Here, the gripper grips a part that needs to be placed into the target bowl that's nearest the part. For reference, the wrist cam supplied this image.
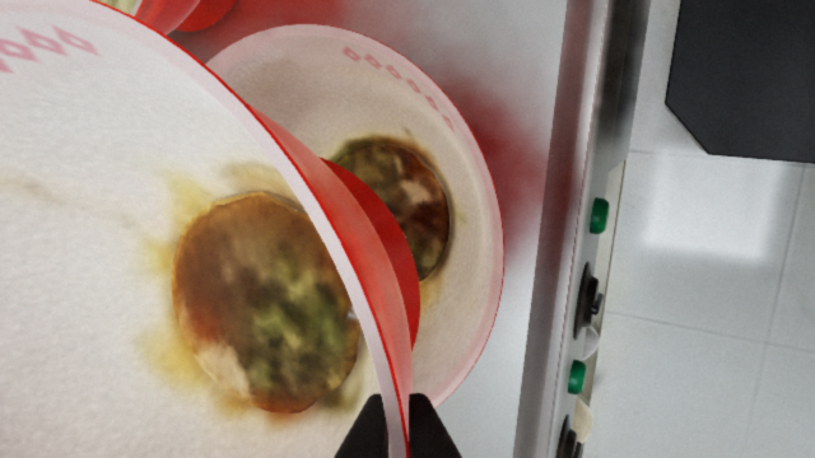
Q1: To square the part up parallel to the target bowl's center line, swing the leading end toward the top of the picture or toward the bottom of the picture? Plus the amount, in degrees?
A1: 1° down
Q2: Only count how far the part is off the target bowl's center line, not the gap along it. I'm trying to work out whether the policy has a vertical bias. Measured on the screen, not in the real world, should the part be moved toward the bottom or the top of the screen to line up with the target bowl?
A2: Top
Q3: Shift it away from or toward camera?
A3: Away
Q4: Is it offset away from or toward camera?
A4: Toward
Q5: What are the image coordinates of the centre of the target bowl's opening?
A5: (299, 242)
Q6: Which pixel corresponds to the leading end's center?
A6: (295, 287)
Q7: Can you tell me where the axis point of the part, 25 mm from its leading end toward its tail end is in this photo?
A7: (254, 307)
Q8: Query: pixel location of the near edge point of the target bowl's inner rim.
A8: (481, 171)
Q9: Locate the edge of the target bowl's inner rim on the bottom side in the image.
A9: (369, 430)
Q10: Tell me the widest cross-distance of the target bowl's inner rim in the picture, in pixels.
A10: 406
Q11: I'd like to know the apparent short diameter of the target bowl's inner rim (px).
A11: 333
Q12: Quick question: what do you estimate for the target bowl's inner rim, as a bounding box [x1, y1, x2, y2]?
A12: [152, 33, 493, 431]
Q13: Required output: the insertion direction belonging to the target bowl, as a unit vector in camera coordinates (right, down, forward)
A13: [0.41, -0.16, 0.90]
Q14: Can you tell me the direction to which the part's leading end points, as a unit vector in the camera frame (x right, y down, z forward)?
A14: [0.39, -0.18, 0.90]
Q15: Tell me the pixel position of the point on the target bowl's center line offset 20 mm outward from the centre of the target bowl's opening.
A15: (270, 251)
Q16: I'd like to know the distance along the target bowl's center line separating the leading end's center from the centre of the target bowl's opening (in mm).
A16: 23.8
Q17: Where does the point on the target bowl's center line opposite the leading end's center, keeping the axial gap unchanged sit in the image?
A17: (264, 253)
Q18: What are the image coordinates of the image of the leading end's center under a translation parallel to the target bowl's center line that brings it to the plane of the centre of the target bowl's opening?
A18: (328, 273)
